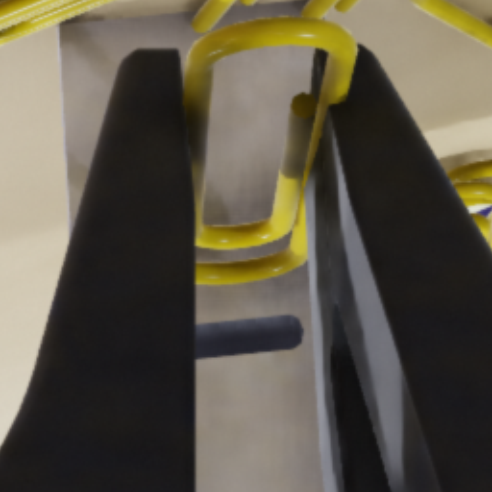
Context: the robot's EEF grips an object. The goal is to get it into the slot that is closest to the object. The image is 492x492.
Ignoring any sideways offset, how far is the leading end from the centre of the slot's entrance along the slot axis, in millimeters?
Hard to tell from nearly end-on: roughly 0 to 4 mm. A look from the side would help.
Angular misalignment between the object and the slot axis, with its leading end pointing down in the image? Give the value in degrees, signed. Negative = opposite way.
0
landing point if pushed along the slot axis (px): (231, 279)
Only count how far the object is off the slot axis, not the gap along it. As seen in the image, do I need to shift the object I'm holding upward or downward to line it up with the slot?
downward
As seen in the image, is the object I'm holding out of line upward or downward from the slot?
upward
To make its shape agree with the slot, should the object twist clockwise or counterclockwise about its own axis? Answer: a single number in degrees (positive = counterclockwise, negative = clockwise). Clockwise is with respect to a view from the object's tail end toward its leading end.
0
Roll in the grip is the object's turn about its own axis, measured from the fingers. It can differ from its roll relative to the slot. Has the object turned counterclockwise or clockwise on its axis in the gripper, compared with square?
counterclockwise
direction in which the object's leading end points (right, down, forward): [-0.03, 0.48, 0.88]
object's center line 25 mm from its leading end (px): (242, 171)
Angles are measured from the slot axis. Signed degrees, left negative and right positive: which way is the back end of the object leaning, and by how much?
+5°
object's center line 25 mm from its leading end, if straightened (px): (209, 172)
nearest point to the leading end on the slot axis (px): (219, 335)
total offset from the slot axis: 4.3 mm
